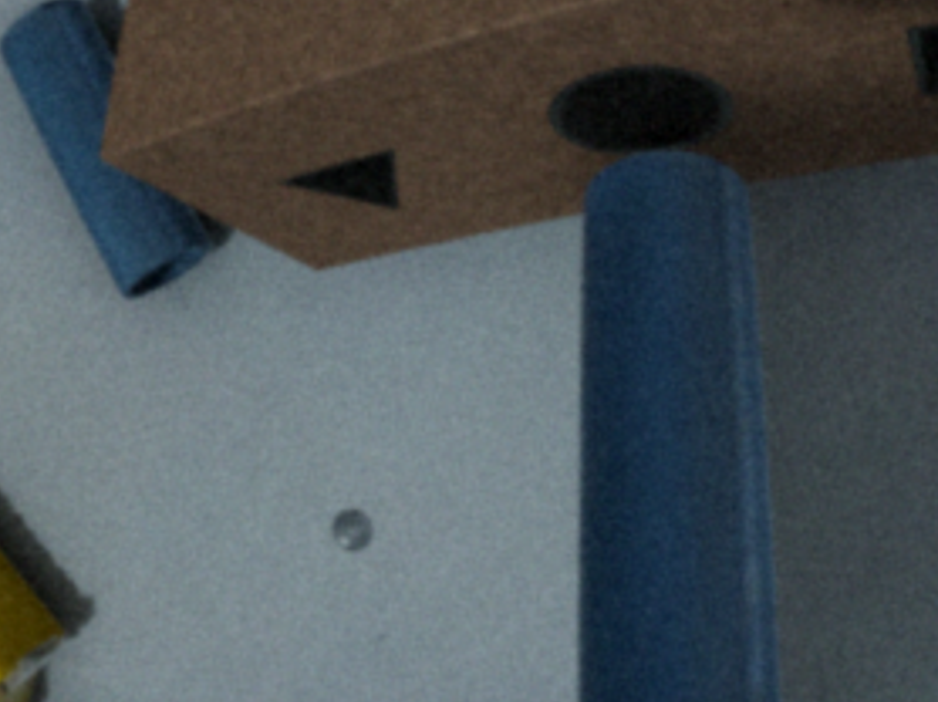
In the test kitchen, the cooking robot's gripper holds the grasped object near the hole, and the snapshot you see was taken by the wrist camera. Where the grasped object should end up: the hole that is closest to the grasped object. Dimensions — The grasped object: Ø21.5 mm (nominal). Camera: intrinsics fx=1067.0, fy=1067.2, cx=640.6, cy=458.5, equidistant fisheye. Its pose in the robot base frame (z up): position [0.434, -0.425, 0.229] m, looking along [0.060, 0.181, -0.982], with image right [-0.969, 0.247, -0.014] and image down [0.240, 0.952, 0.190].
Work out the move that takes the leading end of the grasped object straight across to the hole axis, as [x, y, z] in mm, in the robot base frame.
[2.8, 0.1, -1.7]

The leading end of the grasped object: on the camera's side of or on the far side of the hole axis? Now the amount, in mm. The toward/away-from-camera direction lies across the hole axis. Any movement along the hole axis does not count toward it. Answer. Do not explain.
Camera's side, 1.8 mm

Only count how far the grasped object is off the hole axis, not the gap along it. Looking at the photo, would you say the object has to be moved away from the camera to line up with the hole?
Yes

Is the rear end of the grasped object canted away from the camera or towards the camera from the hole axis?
Towards

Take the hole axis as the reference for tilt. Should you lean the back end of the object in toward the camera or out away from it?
away

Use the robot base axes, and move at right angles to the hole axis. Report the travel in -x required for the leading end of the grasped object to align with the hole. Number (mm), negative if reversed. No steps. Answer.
-2.8

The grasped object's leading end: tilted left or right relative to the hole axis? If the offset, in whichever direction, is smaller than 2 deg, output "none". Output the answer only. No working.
none

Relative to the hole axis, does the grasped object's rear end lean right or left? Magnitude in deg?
Left, 1.2 deg

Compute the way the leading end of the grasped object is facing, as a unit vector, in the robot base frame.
[-0.19, -0.81, -0.55]

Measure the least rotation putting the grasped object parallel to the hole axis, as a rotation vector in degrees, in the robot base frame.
[-12, 2, 1]
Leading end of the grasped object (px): (666, 200)
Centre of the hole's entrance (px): (641, 113)
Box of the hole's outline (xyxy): [559, 71, 722, 150]
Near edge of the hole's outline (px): (638, 71)
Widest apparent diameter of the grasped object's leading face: 165 px
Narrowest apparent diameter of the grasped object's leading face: 97 px
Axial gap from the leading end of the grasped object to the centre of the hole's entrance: 14.3 mm
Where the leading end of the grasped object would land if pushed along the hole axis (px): (660, 106)
